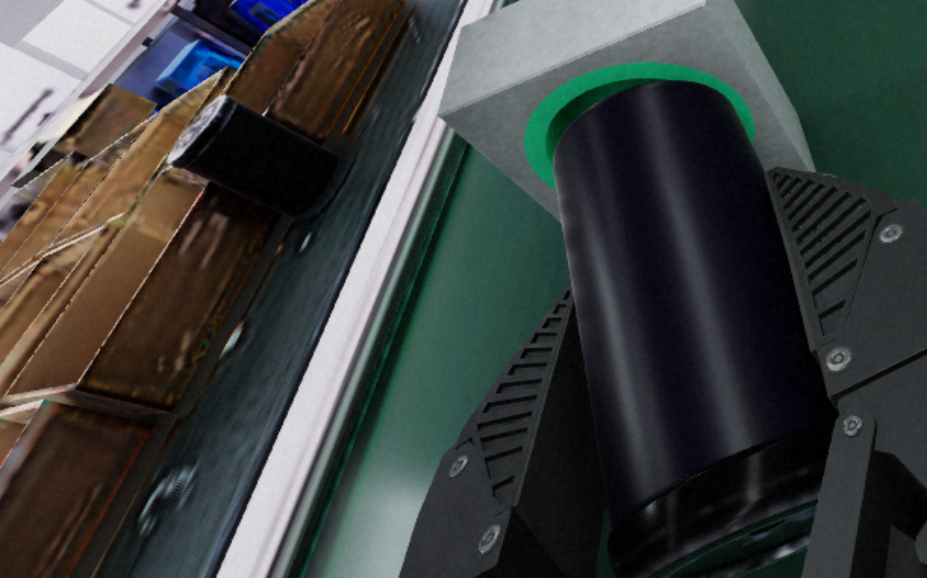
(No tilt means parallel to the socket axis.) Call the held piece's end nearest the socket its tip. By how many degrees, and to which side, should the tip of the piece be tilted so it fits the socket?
11.2° to the right

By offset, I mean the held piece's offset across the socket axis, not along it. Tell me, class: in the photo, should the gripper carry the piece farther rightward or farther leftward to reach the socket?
It should carry it farther leftward.

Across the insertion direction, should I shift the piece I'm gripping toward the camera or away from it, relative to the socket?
I should shift it away from the camera.

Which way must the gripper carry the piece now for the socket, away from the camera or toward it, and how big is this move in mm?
Away from the camera, 8.4 mm.

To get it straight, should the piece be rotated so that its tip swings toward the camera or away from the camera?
Away from the camera

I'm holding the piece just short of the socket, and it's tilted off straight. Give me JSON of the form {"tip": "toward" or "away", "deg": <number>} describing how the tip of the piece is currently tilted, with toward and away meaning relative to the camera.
{"tip": "toward", "deg": 1.6}
